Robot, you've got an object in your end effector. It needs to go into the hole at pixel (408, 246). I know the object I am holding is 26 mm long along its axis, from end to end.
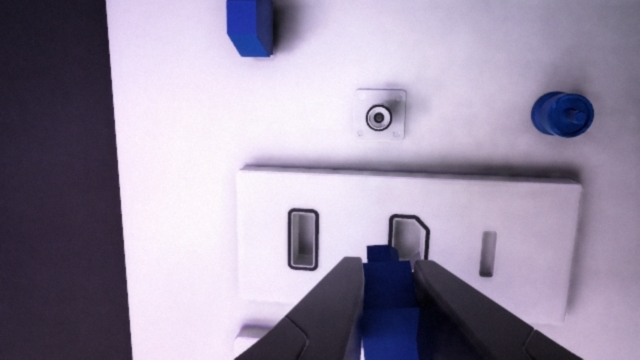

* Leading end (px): (383, 270)
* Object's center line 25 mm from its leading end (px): (391, 342)
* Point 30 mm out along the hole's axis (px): (413, 282)
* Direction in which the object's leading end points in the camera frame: [0.06, -0.44, 0.89]
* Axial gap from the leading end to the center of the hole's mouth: 38.1 mm
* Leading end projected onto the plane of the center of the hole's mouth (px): (383, 227)
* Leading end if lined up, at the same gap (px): (415, 294)

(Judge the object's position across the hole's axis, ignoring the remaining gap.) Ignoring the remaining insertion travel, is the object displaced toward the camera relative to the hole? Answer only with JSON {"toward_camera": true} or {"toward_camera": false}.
{"toward_camera": true}

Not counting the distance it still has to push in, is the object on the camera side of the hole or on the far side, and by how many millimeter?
On the camera side, 7.2 mm.

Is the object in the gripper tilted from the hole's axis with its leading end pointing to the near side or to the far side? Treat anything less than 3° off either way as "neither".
Near side

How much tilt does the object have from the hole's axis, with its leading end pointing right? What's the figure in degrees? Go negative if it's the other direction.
-3

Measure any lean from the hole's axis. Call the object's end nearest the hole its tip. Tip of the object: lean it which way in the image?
Right
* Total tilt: 15°
